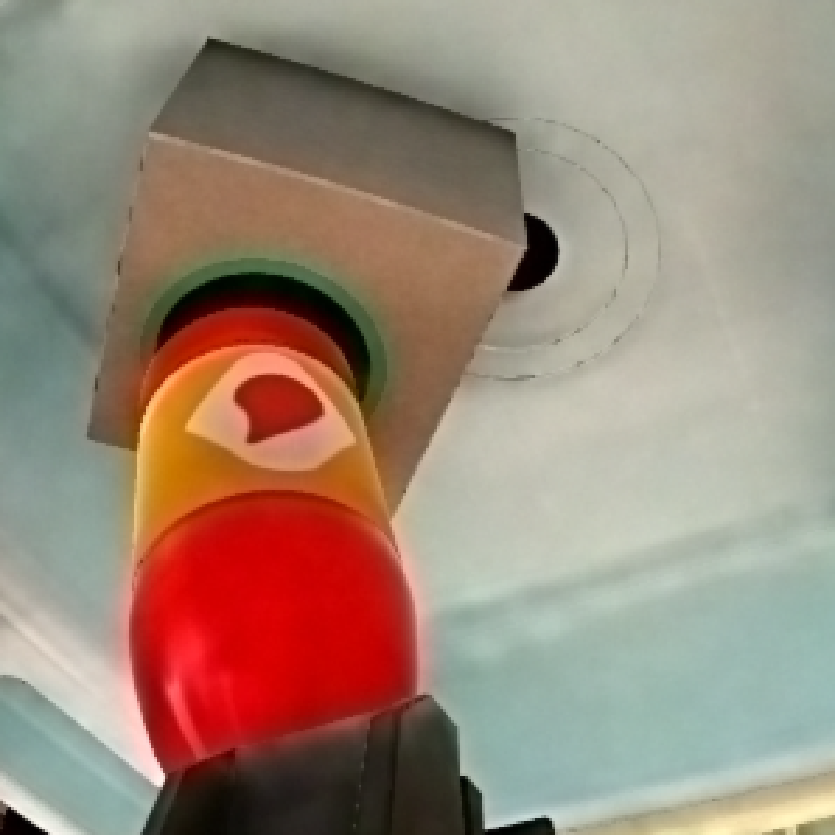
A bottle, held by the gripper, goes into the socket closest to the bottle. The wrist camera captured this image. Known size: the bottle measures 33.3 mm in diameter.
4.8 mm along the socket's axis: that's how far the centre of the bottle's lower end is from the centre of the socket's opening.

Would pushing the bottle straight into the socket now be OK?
Not yet. Tilt the bottle's rear end 10° left and 10° away from the camera, pivoting on its leading end. Move the bottle 0.8 mm right and 3.5 mm towards the camera. Then guide it straight in.
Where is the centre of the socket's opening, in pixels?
(261, 365)
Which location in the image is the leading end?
(247, 399)
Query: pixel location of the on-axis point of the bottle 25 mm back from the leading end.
(257, 490)
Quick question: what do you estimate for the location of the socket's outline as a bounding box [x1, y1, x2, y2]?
[156, 272, 370, 448]
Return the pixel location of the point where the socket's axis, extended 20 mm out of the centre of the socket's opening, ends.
(241, 447)
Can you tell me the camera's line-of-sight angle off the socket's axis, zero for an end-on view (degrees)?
37
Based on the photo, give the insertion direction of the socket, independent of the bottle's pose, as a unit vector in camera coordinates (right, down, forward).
[0.05, -0.78, 0.62]
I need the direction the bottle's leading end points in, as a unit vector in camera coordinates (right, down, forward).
[-0.16, -0.69, 0.70]
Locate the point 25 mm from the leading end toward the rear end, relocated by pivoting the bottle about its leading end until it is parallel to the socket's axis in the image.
(220, 510)
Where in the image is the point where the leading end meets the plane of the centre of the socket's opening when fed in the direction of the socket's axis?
(252, 381)
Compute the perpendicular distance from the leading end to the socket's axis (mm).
3.6
